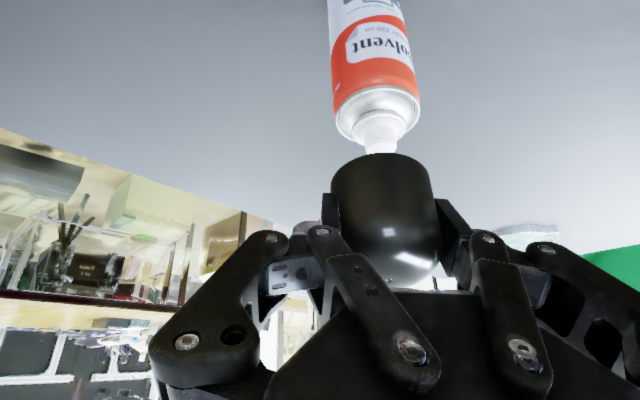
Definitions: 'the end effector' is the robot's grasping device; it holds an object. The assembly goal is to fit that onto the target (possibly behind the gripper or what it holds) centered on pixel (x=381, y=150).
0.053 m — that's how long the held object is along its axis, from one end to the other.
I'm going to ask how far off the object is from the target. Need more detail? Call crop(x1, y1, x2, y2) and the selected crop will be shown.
crop(280, 100, 500, 320)
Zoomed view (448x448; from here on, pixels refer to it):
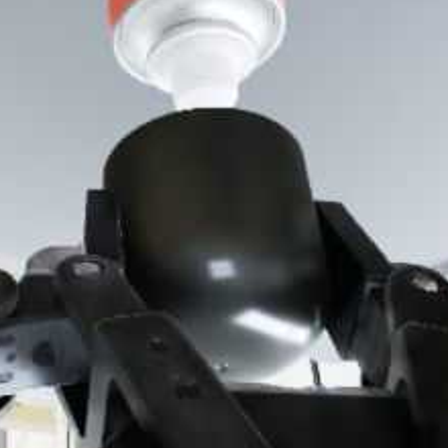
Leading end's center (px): (201, 178)
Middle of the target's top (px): (206, 102)
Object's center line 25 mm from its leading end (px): (210, 258)
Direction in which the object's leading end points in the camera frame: [0.03, -0.79, 0.61]
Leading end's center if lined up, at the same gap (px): (216, 181)
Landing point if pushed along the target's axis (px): (192, 98)

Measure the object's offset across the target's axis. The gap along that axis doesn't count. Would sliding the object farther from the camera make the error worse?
No

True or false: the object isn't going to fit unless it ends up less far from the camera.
False

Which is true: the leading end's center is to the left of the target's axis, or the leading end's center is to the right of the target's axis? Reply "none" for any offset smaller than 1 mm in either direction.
Left

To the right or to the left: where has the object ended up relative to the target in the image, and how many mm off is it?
To the left, 3.6 mm

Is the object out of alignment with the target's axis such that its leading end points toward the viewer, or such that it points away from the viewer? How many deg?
12 degrees away

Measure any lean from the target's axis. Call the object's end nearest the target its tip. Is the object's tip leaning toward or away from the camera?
It's leaning away from the camera.
